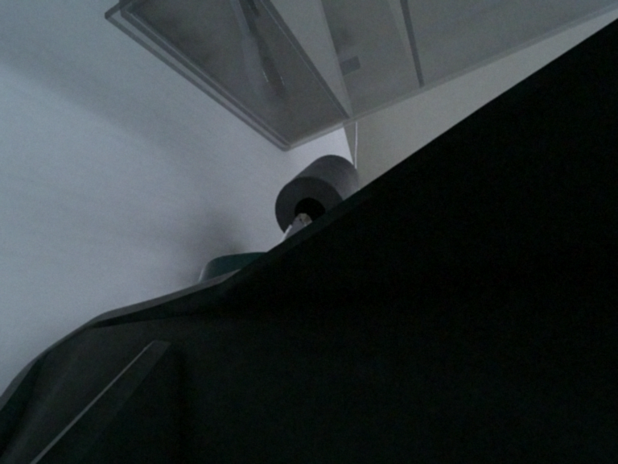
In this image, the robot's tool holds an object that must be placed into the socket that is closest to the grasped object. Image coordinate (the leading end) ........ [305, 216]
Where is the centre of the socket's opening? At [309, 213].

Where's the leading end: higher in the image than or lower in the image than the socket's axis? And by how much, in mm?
0 mm
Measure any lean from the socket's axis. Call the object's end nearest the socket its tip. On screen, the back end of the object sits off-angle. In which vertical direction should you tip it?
Up
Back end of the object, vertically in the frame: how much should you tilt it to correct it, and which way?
9°, up
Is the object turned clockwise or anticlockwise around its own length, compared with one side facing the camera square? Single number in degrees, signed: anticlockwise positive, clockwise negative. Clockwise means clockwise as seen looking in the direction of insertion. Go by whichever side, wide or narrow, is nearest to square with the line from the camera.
-4
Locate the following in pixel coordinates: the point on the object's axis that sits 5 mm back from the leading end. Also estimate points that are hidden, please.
[301, 224]
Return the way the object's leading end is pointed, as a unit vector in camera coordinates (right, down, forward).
[0.24, -0.50, 0.83]
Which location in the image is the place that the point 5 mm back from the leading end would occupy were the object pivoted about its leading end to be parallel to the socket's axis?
[301, 221]
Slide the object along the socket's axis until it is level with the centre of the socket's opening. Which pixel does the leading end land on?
[308, 212]
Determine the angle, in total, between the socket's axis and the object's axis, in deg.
9
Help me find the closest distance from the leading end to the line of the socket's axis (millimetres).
0
